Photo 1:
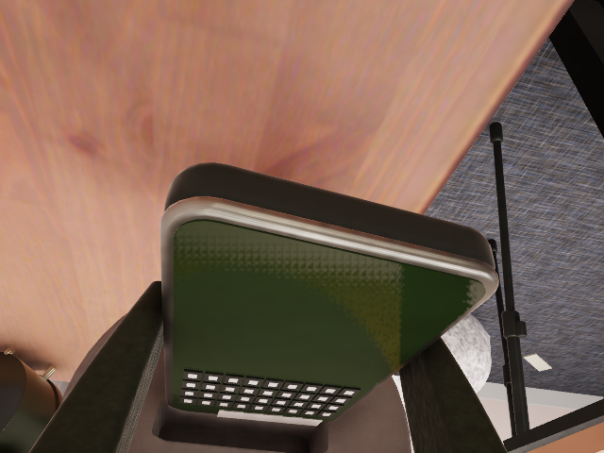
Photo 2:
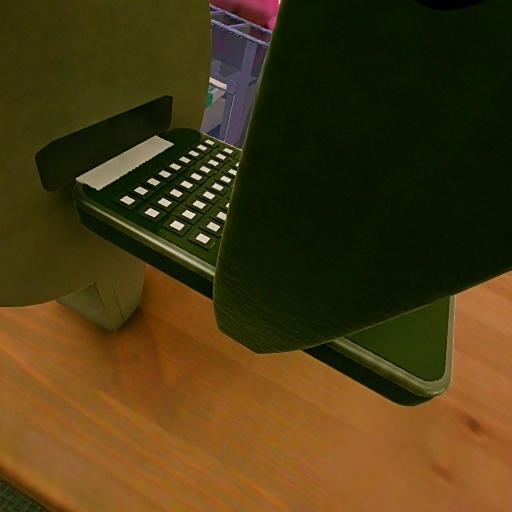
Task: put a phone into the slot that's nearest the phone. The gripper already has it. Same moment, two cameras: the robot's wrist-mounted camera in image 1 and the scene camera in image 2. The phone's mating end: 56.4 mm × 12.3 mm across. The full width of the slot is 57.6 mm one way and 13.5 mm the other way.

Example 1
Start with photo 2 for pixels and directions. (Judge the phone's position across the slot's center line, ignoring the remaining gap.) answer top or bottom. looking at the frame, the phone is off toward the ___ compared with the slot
bottom

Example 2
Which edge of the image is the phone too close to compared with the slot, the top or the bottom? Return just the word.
bottom

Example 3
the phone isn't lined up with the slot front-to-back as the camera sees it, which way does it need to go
forward, toward the camera
